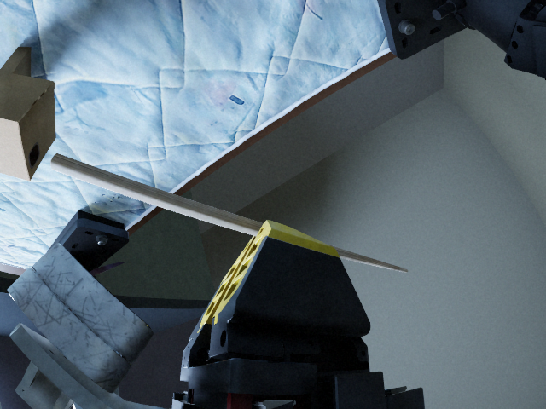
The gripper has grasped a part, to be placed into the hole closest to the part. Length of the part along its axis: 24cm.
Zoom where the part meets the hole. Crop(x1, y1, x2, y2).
crop(10, 120, 110, 220)
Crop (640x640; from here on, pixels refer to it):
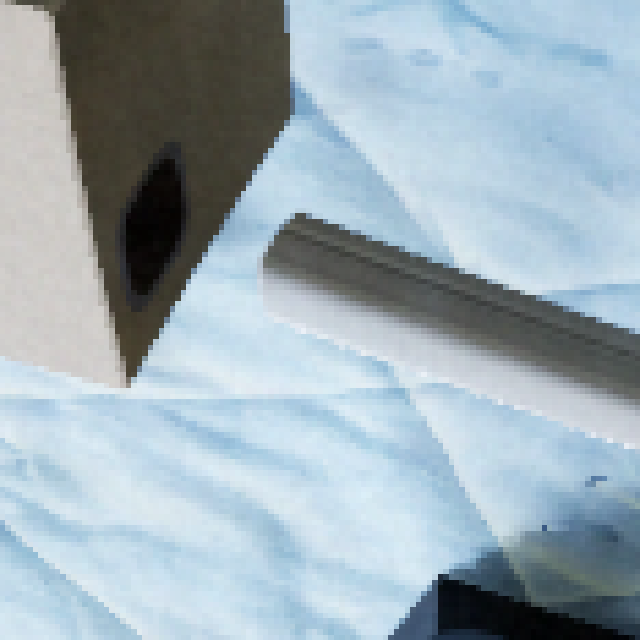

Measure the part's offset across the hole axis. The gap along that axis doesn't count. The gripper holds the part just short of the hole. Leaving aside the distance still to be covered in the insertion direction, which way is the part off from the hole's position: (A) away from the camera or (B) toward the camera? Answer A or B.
B

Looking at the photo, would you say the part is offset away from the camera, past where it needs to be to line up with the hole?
No

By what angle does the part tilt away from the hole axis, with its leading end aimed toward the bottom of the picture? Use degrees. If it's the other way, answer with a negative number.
-5

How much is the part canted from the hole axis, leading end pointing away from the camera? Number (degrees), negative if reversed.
3

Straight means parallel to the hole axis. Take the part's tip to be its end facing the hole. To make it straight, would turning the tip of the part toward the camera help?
Yes

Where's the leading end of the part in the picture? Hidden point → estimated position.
(276, 262)

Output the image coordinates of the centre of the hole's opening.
(154, 226)

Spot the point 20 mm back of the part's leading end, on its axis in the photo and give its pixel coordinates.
(488, 338)

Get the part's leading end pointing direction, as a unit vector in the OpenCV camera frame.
[-0.88, -0.30, -0.37]

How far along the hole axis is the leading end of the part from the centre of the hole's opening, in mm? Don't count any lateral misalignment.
14.3 mm

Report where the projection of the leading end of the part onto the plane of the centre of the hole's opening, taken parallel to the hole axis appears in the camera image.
(131, 225)

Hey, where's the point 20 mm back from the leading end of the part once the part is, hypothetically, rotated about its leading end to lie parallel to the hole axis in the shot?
(498, 317)

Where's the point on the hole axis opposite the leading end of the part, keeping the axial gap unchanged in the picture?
(296, 262)
